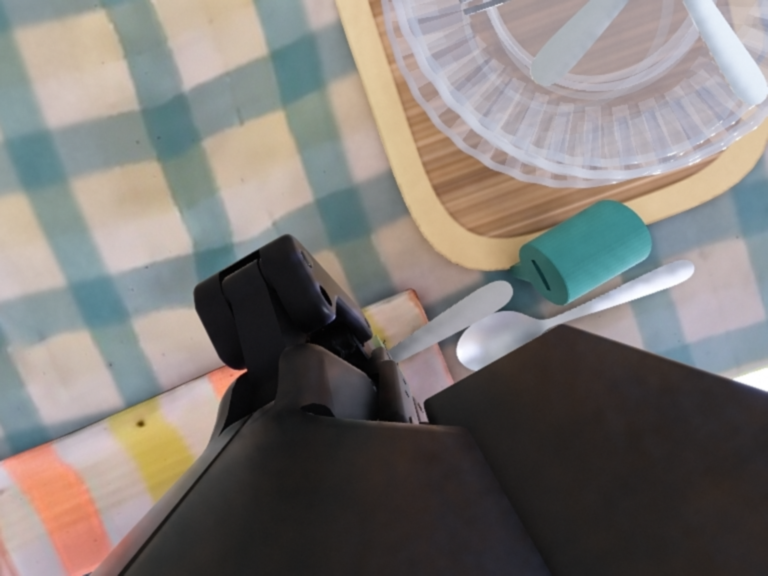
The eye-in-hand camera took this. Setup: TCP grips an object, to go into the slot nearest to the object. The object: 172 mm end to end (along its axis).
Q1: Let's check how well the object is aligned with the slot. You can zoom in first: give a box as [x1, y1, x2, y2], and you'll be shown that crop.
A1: [400, 190, 560, 350]
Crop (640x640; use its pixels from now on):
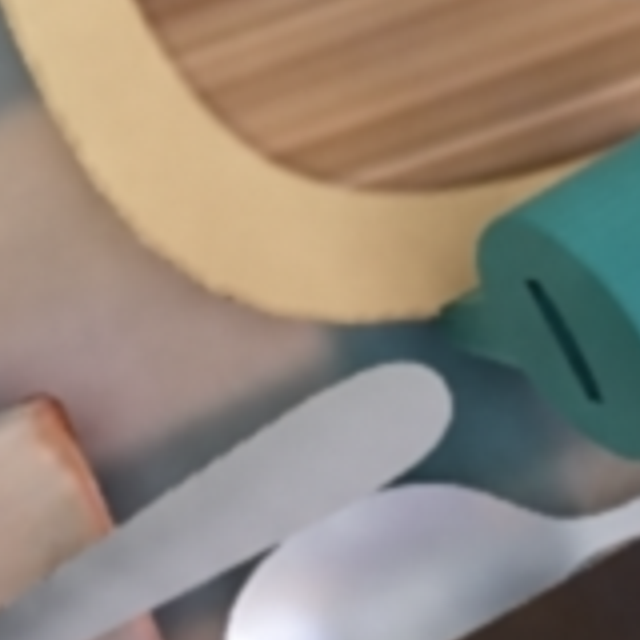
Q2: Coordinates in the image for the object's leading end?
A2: (444, 386)
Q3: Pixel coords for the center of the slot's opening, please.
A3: (566, 341)
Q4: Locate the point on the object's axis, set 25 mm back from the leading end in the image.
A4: (285, 477)
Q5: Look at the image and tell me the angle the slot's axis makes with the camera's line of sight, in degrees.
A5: 67
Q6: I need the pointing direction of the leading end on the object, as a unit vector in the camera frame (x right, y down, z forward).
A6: [0.87, -0.50, 0.00]
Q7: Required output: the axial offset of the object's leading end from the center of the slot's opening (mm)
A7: 18
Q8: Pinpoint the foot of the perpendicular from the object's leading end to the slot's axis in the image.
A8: (454, 406)
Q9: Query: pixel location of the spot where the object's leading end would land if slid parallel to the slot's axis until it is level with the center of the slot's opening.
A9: (557, 320)
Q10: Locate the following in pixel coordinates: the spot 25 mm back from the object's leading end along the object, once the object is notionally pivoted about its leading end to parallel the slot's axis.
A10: (285, 479)
